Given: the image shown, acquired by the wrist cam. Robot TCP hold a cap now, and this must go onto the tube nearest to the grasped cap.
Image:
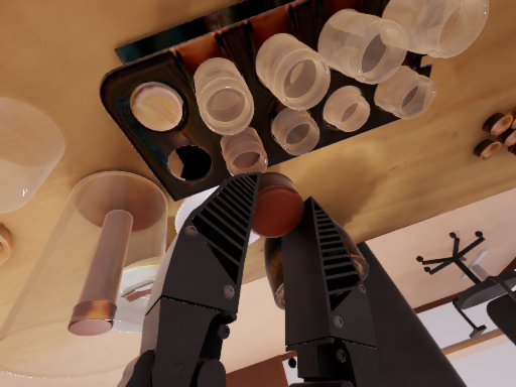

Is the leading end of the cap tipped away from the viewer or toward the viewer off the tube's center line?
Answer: away
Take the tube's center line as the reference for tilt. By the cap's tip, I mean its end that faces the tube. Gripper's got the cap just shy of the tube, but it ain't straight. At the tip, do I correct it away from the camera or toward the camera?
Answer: Toward
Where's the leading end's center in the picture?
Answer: [268, 198]
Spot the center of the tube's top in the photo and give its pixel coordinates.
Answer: [248, 166]
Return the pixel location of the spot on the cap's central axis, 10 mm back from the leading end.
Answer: [272, 208]
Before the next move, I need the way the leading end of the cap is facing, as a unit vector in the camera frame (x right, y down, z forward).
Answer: [-0.16, -0.45, 0.88]
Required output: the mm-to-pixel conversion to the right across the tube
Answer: 1.6
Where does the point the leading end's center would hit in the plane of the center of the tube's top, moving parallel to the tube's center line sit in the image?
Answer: [253, 162]
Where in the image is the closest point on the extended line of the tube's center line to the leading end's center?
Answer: [262, 203]
